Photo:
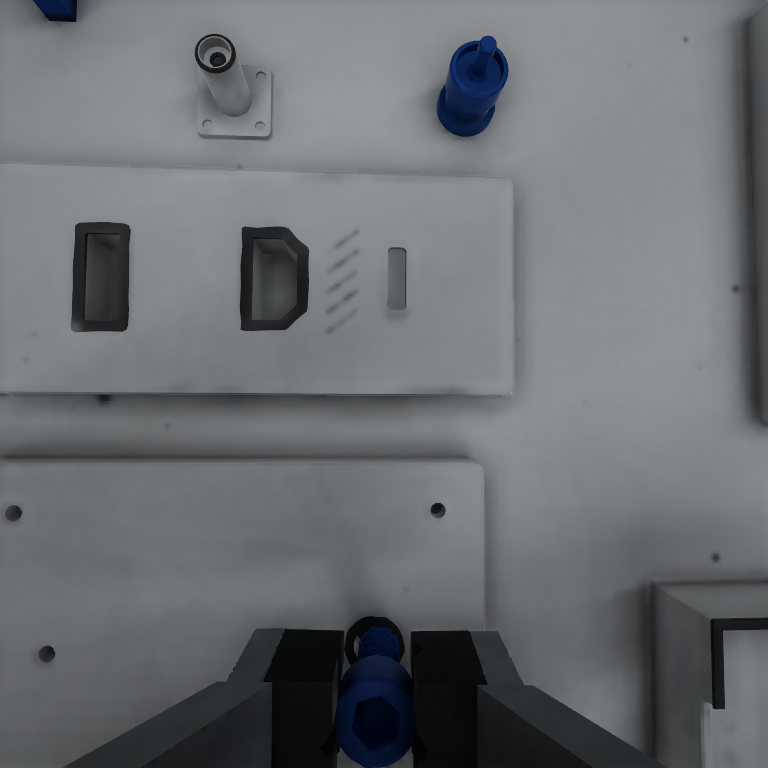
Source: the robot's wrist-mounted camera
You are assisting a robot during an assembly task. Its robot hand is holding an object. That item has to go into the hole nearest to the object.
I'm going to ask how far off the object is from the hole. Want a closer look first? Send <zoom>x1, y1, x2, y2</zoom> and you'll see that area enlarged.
<zoom>230, 538, 460, 768</zoom>
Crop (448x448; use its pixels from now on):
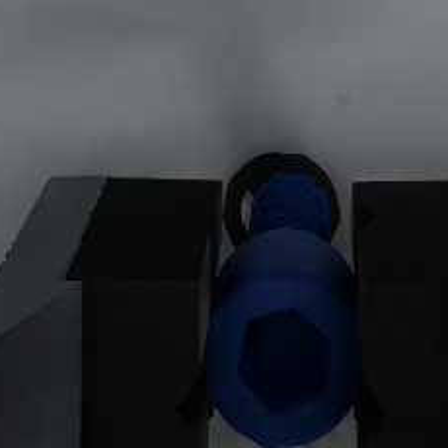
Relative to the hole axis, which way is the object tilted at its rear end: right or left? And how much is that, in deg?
3 degrees left
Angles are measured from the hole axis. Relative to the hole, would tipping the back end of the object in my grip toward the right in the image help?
Yes
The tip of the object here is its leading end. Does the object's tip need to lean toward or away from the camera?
It needs to lean toward the camera.
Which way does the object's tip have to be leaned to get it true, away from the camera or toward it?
Toward
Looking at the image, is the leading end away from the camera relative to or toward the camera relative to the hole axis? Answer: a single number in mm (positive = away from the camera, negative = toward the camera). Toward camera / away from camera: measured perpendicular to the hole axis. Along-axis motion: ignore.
-2.3
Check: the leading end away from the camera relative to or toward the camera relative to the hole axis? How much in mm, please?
2.3 mm toward
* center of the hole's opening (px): [281, 210]
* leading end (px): [290, 208]
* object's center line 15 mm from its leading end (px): [286, 276]
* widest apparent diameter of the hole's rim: 82 px
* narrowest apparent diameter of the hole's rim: 78 px
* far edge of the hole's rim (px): [284, 251]
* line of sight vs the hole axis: 26 degrees
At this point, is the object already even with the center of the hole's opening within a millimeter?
no
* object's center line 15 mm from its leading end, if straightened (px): [297, 293]
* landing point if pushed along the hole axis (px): [288, 188]
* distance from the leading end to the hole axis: 2.5 mm
